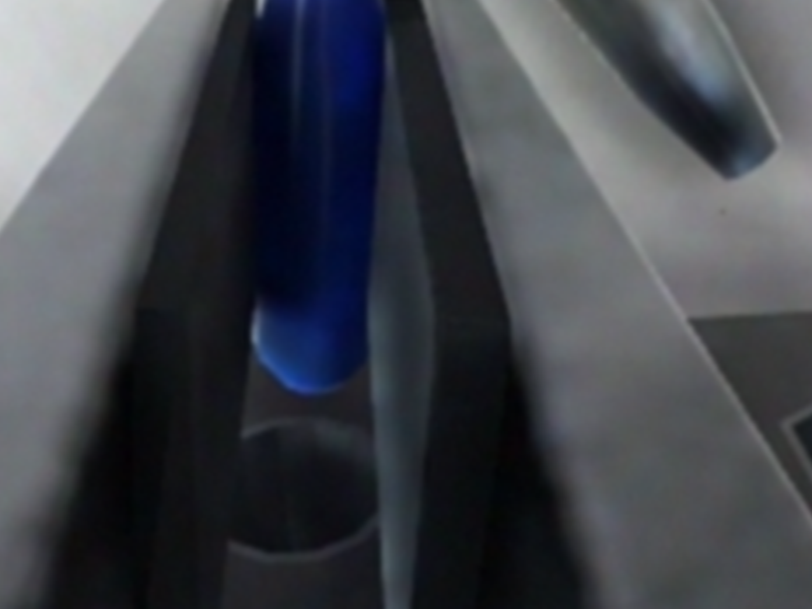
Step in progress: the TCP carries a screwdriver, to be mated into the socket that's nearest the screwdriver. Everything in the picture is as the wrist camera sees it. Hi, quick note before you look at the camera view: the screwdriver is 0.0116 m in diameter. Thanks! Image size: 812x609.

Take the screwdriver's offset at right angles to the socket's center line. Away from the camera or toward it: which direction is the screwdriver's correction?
Toward the camera.

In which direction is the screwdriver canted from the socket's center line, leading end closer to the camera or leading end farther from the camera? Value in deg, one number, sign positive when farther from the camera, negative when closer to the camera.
9

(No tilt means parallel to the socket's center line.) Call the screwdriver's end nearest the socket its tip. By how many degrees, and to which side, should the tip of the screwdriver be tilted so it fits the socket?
5° to the right

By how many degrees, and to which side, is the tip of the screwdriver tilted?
5° to the left

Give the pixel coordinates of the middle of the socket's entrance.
[294, 484]

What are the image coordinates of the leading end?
[313, 363]

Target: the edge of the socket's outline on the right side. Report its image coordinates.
[386, 474]

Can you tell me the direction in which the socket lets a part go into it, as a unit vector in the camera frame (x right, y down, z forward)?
[0.06, 0.84, 0.53]

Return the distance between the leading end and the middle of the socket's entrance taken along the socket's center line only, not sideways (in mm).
4.1 mm

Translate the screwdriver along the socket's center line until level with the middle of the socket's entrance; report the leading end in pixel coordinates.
[316, 396]
